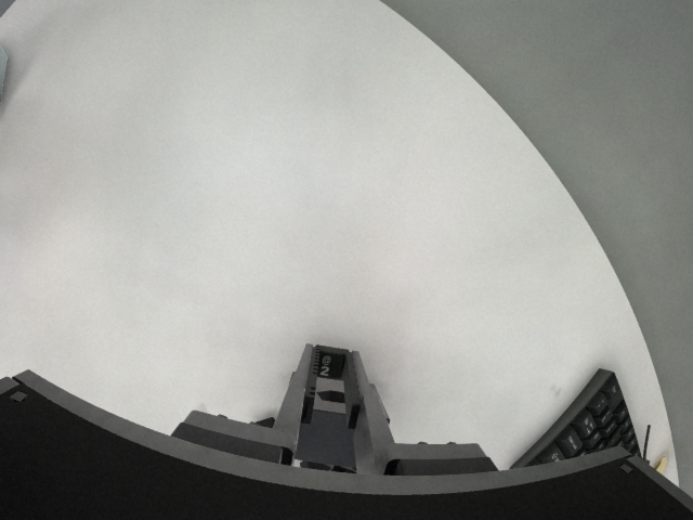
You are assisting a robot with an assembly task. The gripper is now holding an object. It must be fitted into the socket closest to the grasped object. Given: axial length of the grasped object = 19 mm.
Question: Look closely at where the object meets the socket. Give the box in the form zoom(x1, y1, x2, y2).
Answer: zoom(270, 310, 390, 430)
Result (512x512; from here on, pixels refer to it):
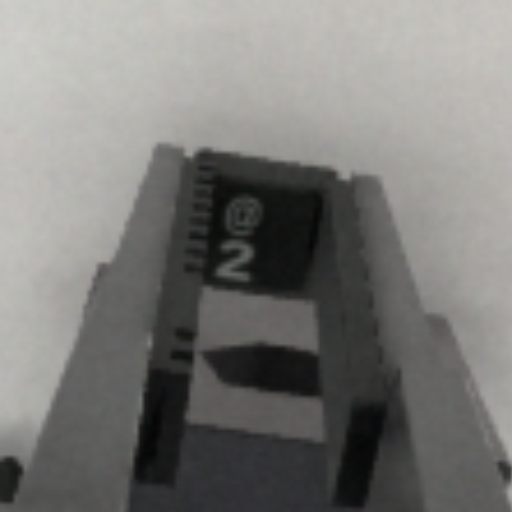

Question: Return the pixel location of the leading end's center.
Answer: (245, 297)

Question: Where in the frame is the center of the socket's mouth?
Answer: (286, 369)

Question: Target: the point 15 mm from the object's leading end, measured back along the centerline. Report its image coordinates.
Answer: (263, 188)

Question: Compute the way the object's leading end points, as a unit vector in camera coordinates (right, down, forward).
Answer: [-0.17, 0.99, 0.02]

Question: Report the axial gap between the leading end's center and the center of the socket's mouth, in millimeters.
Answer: 11.9 mm

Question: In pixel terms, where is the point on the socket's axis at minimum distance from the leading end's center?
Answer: (301, 288)

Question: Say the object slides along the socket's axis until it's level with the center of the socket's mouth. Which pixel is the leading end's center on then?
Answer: (229, 380)

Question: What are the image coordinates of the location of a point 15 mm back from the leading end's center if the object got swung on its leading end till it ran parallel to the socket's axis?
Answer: (265, 186)

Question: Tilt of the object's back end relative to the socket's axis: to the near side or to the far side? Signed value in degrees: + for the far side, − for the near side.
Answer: -4.0

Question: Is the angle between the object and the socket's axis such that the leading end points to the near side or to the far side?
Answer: Far side

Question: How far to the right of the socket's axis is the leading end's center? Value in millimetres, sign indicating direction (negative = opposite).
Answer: -7.0

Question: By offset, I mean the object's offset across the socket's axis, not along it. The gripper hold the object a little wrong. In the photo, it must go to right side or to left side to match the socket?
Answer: Right side

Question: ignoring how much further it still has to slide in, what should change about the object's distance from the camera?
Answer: make it farther

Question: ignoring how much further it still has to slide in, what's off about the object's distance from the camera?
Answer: it's too close

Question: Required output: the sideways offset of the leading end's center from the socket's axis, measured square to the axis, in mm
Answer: 10.3 mm
